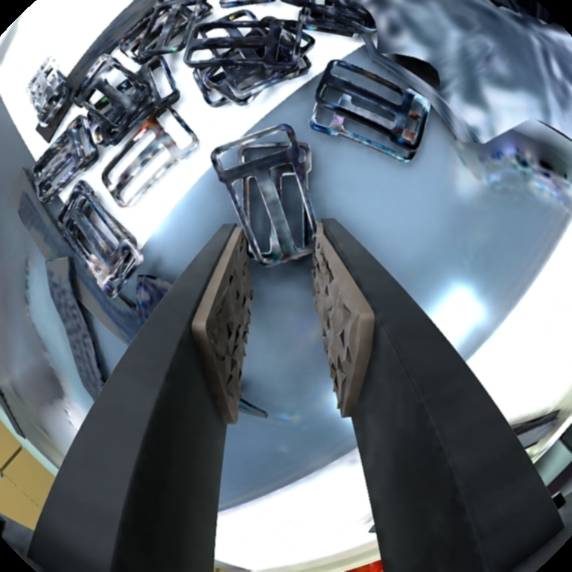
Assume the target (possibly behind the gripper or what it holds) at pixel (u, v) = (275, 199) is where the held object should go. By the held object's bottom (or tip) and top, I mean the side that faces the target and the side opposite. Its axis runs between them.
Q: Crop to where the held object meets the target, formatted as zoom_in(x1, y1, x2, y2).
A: zoom_in(90, 60, 340, 310)
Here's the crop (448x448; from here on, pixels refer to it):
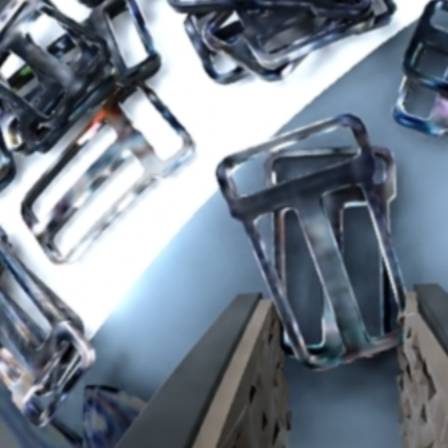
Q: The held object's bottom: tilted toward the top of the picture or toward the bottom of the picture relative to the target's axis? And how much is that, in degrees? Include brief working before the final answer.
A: Bottom at [324, 248]
10 mm back along its center line: [323, 261]
If it were straight, that would be at [320, 242]
The difference has a component of 19.8 px toward the bottom of the picture
At about 7.75 px/mm, that's 19.8 / 7.75 = 2.6 mm
Its top leans asin(2.6 / 10) = 15° that way, so its bottom points toward the top of the picture
Answer: Up, 15°
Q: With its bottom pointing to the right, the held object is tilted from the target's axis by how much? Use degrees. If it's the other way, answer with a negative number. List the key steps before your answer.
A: Bottom at [324, 248]
10 mm back along its center line: [323, 261]
If it were straight, that would be at [320, 242]
The difference has a component of 2.9 px to the right
At about 7.87 px/mm, that's 2.9 / 7.87 = 0.4 mm
Its top leans asin(0.4 / 10) = 2° that way, so its bottom points to the left
Answer: -2
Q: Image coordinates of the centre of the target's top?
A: [331, 250]
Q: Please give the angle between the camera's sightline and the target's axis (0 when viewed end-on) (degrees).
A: 5°
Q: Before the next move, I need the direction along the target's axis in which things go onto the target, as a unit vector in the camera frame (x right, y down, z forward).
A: [0.00, -0.25, 0.97]
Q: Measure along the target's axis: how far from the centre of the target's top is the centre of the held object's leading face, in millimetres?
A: Hard to tell when looking along the axis: about 2 to 13 mm. A side view would help.
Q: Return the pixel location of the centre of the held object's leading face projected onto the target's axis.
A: [329, 247]
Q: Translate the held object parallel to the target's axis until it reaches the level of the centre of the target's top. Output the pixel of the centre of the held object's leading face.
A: [327, 251]
